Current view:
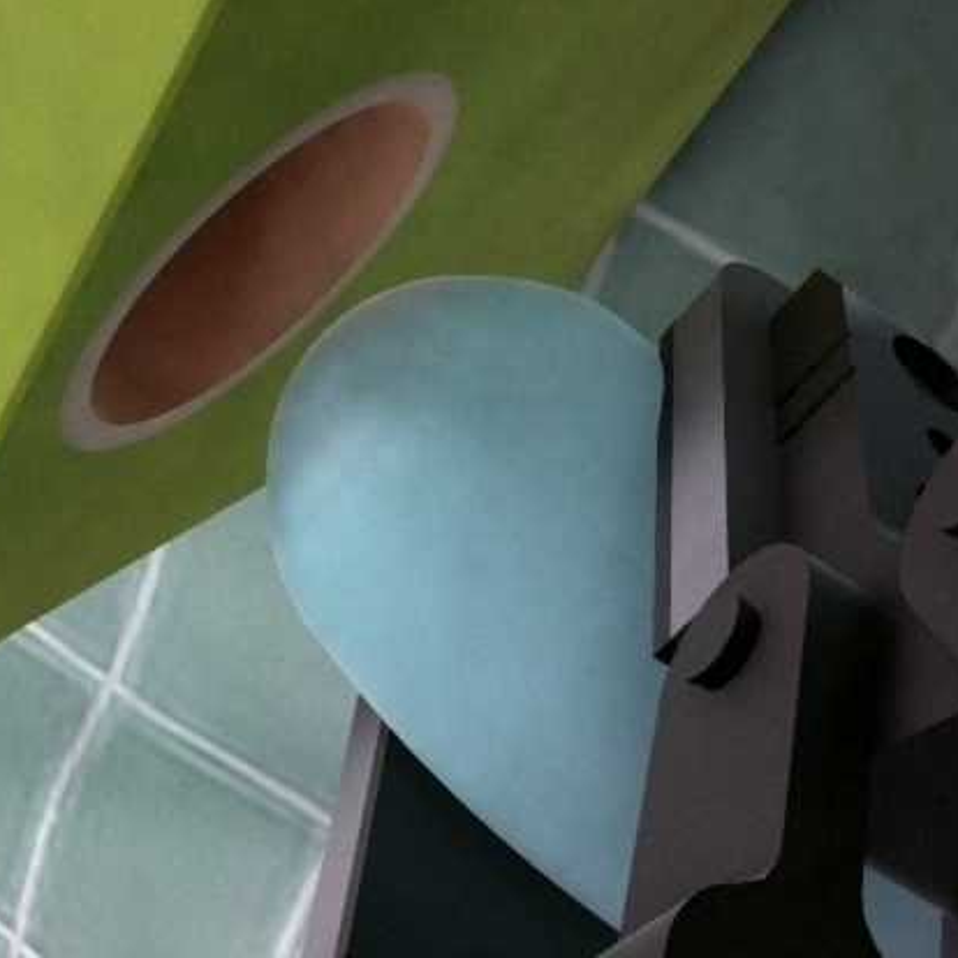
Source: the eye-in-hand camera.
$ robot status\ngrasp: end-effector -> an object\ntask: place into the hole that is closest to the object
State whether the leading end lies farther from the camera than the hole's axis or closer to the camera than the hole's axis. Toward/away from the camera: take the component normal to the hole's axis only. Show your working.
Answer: Leading end at [329, 334], hole at [266, 267]
Gap along the axis ≈ 7.4 mm
Pushed straight in, it lands at [258, 259]
Its miss has a component of 11.4 px closer to the camera
Scale that way ≈ 4.38 px/mm
Offset = 11.4 / 4.38 = 2.6 mm
So: Closer
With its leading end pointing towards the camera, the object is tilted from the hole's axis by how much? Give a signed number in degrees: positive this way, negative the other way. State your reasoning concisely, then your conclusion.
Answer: Leading end at [329, 334]
50 mm back along its center line: [835, 858]
If it were straight, that would be at [831, 864]
The difference has a component of 1.4 px farther from the camera
At about 1.36 px/mm, that's 1.4 / 1.36 = 1.0 mm
Its back end leans asin(1.0 / 50) = 1° that way, so its leading end points closer to the camera
So: 1
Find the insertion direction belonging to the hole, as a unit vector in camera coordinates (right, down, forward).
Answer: [-0.69, -0.72, 0.13]
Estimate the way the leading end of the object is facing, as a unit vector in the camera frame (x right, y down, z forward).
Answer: [-0.69, -0.71, 0.11]
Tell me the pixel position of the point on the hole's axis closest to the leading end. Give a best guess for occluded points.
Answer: [336, 341]
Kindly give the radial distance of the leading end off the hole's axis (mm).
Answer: 2.6
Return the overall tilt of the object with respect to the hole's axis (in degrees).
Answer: 1
